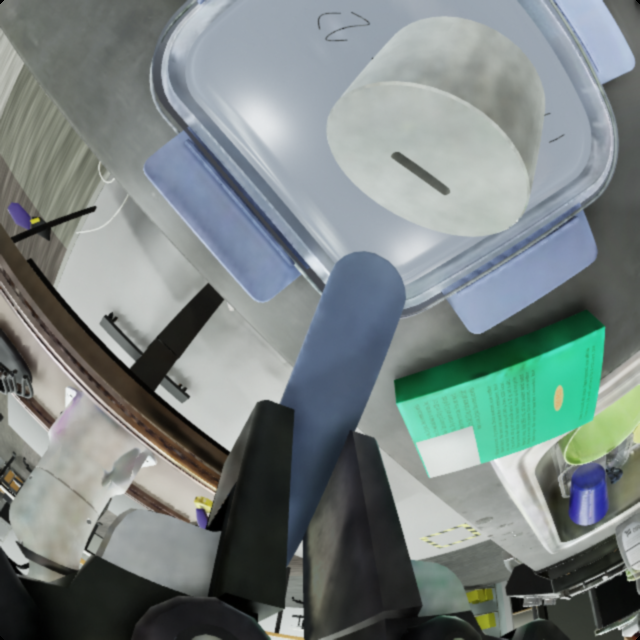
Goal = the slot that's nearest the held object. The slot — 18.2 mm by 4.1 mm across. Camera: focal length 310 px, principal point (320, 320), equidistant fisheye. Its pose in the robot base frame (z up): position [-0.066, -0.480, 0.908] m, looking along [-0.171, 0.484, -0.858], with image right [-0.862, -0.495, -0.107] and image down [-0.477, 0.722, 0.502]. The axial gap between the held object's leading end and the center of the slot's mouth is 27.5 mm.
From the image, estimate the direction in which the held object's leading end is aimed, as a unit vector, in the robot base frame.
[0.07, -0.72, -0.69]
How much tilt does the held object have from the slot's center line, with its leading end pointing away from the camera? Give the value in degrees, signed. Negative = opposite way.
9
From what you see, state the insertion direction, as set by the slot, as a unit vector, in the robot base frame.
[0.00, -0.83, -0.56]
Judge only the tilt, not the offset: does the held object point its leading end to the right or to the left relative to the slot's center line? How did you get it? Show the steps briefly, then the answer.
Leading end at (379, 257)
30 mm back along its center line: (330, 387)
If it were straight, that would be at (315, 379)
The difference has a component of 15.7 px to the right
At about 4.92 px/mm, that's 15.7 / 4.92 = 3.2 mm
Its rear end leans asin(3.2 / 30) = 6° that way, so its leading end points to the left
Answer: left
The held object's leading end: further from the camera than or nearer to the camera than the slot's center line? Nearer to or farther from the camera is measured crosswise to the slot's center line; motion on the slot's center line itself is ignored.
nearer
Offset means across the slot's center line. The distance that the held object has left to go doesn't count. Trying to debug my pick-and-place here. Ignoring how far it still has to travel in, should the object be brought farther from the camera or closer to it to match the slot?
Farther
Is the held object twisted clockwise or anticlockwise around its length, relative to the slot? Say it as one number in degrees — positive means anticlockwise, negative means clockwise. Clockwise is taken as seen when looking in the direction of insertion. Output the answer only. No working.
1
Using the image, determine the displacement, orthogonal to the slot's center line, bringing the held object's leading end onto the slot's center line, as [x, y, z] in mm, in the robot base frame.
[-0.5, 1.1, -1.7]
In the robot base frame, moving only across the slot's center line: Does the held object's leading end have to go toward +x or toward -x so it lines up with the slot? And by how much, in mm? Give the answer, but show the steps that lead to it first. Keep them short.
Move to the right ≈ 0.0 mm, along [-0.97, -0.14, 0.21]
Move further from the camera ≈ 2.1 mm, along [-0.25, 0.54, -0.80]
x: 0.0 × -0.97 + 2.1 × -0.25 = -0.5 mm
Answer: -x, 0.5 mm
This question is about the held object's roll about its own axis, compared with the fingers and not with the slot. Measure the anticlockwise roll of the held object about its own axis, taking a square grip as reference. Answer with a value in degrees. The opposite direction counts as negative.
1
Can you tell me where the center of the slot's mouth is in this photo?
(421, 173)
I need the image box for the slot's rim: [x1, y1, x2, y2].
[389, 150, 452, 196]
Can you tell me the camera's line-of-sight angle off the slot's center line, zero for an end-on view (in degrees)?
53 degrees
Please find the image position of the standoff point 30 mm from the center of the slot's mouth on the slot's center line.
(373, 269)
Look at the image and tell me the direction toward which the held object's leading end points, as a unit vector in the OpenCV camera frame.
[0.37, -0.90, 0.23]
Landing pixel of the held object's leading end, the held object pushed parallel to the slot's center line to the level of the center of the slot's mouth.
(423, 169)
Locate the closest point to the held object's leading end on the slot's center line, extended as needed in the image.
(378, 260)
